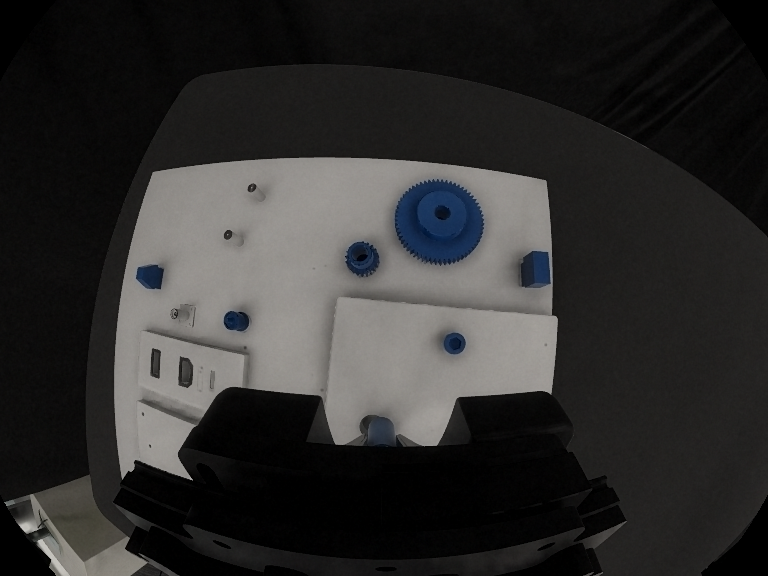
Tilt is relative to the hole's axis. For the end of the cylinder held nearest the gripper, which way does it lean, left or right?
right

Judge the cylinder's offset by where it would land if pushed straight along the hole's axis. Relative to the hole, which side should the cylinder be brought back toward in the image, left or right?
Left
